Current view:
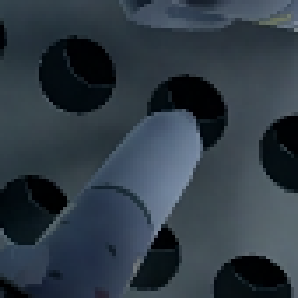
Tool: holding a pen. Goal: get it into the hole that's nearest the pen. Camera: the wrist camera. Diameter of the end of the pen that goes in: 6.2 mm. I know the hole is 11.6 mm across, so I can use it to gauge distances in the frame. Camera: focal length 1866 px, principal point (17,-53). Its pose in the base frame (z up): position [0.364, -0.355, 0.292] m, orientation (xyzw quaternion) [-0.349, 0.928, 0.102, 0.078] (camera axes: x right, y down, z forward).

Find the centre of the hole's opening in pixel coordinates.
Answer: (187,114)
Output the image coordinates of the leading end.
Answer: (186,118)
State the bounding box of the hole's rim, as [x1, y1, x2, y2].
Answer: [147, 75, 226, 153]
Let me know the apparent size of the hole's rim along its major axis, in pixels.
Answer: 81 px
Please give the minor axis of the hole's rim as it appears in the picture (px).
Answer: 77 px
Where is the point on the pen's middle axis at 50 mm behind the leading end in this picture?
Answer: (109,226)
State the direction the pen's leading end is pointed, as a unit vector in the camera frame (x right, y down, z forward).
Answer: [0.27, -0.17, 0.95]
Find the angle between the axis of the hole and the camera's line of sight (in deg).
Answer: 15°
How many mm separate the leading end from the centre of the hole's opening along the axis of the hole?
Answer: Hard to tell from nearly end-on: probably 0 to 9 mm. A look from the side would settle it.
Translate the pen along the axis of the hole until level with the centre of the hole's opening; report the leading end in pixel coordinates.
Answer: (189,113)
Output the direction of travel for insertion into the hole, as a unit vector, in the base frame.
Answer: [0.00, 0.00, -1.00]
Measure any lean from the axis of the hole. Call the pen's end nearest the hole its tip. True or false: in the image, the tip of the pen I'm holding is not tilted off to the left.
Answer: True
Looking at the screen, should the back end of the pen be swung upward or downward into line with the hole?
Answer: upward
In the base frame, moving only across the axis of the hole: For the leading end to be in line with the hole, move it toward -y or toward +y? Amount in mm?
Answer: 0 mm
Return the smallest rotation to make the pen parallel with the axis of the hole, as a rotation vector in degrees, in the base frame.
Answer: [3, -1, 0]
